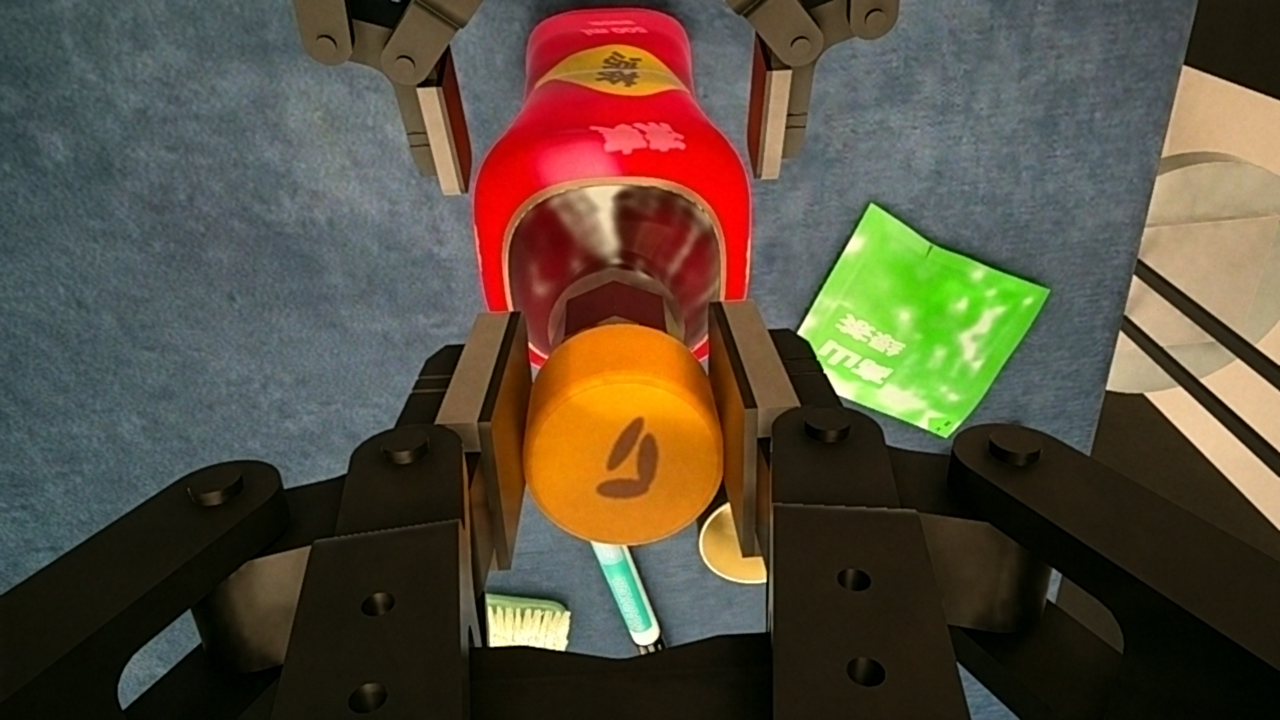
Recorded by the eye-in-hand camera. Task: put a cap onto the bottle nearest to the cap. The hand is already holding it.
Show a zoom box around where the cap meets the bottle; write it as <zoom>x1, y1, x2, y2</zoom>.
<zoom>520, 230, 810, 520</zoom>
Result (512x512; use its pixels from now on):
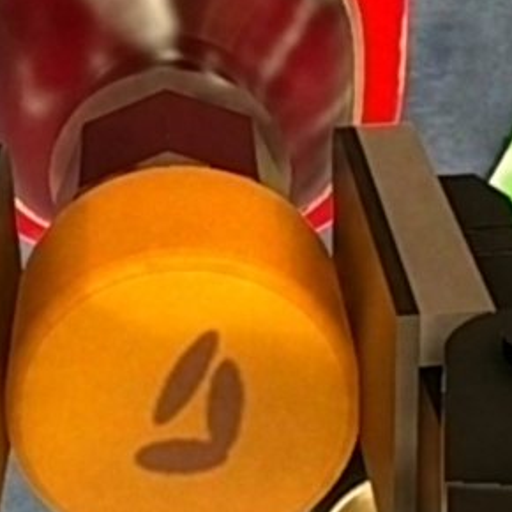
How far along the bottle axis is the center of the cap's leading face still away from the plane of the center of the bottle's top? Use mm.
13 mm
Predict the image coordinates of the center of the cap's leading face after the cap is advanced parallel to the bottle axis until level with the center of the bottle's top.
(177, 243)
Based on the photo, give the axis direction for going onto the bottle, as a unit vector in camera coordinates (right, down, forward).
[-0.04, -0.51, 0.86]
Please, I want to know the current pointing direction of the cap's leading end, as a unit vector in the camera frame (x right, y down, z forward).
[-0.04, -0.43, 0.90]
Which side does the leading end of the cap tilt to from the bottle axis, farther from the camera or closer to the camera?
Farther
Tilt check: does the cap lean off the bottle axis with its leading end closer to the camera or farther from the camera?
Farther
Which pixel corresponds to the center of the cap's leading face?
(179, 314)
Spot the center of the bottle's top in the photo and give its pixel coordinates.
(173, 261)
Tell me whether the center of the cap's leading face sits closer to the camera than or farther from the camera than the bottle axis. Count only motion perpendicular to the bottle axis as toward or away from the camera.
Closer
